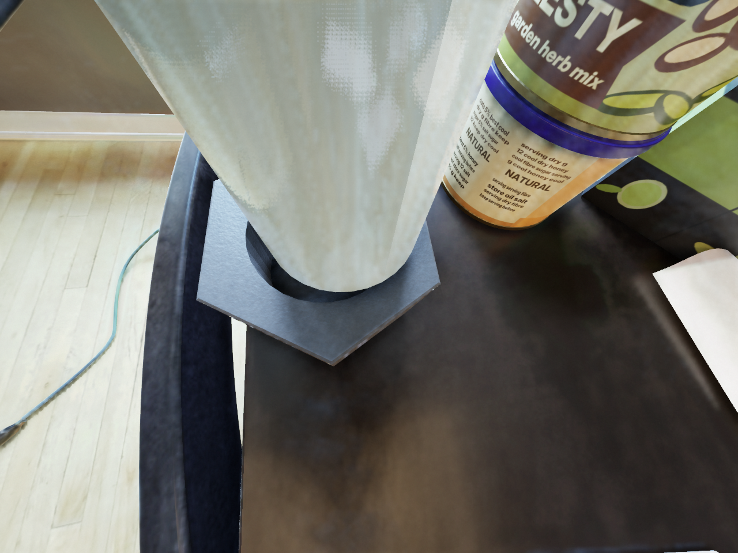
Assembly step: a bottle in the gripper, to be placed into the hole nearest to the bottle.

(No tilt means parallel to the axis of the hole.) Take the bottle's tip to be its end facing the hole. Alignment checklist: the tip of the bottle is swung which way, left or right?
right

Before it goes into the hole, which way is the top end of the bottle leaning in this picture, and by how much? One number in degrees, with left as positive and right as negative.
5°

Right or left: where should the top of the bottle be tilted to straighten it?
right

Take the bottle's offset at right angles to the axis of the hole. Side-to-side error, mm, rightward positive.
6.2 mm

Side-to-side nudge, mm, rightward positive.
-6.2 mm

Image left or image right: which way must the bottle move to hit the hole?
Image left

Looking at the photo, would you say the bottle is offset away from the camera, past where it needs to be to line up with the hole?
Yes

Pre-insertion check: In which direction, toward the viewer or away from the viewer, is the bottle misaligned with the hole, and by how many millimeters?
Away from the viewer, 0.8 mm

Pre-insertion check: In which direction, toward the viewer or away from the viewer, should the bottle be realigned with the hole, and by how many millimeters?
Toward the viewer, 0.8 mm

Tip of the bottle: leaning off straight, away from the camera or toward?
Toward

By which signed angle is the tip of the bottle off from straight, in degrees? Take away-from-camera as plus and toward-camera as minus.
-2°
